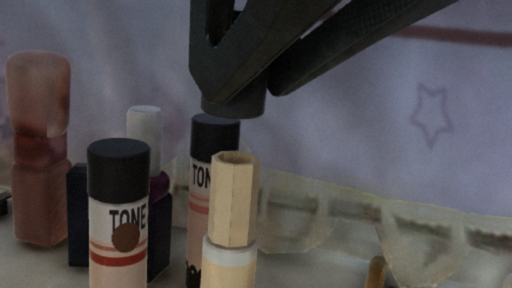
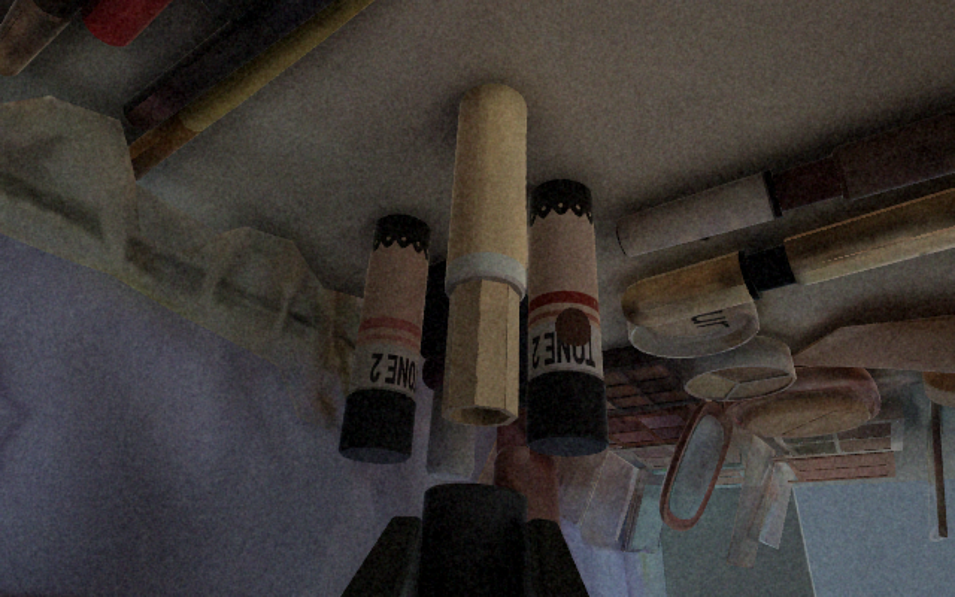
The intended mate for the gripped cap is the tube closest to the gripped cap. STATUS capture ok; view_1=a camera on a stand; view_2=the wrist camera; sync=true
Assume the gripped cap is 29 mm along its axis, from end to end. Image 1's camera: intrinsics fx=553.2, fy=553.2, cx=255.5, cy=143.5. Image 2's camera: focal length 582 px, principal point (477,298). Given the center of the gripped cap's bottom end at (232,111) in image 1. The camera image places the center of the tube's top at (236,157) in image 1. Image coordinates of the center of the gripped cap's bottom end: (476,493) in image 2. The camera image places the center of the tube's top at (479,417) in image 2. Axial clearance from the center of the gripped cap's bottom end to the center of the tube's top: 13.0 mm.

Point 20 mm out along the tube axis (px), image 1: (240,90)
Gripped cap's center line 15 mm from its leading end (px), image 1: (236,59)
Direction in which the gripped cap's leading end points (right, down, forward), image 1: [-0.09, 0.95, 0.29]
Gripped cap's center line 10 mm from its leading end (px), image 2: (472,553)
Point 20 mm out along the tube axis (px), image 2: (474,532)
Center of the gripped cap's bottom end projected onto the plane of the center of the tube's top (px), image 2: (479,422)
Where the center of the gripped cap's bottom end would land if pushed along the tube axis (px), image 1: (229,154)

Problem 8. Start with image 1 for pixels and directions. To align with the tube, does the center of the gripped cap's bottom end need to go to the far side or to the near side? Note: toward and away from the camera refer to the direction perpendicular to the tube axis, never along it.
Near side

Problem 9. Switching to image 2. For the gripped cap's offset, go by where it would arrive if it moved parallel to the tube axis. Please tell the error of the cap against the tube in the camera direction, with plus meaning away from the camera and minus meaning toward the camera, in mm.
+3.6 mm
